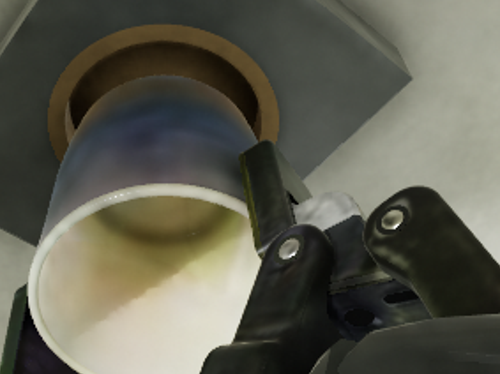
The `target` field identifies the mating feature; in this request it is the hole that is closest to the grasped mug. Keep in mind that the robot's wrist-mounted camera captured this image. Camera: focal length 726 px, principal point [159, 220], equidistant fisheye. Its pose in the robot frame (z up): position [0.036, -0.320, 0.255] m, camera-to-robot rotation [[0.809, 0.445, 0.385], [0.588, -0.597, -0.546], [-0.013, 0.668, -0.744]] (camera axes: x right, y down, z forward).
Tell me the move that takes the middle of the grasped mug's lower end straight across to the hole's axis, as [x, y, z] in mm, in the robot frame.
[-0.5, 0.1, 0.0]

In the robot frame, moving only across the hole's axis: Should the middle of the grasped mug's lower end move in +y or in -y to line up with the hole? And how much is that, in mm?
0.1 mm +y

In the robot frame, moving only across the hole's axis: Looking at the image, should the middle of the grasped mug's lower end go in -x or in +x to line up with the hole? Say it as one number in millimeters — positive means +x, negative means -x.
-0.5

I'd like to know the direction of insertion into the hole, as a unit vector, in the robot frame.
[0.00, 0.00, -1.00]

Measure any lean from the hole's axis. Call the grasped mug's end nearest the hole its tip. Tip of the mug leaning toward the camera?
No

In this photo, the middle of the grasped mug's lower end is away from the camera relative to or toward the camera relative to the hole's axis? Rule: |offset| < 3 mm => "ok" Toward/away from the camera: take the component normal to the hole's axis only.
ok
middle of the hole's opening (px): [163, 128]
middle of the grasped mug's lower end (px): [163, 156]
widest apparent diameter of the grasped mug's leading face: 181 px
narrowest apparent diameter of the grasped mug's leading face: 157 px
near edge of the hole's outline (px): [164, 41]
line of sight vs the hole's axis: 34.6°
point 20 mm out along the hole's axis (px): [162, 167]
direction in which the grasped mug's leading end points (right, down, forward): [0.00, -0.57, 0.82]
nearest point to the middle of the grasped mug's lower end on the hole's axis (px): [162, 155]
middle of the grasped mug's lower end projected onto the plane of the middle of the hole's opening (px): [164, 129]
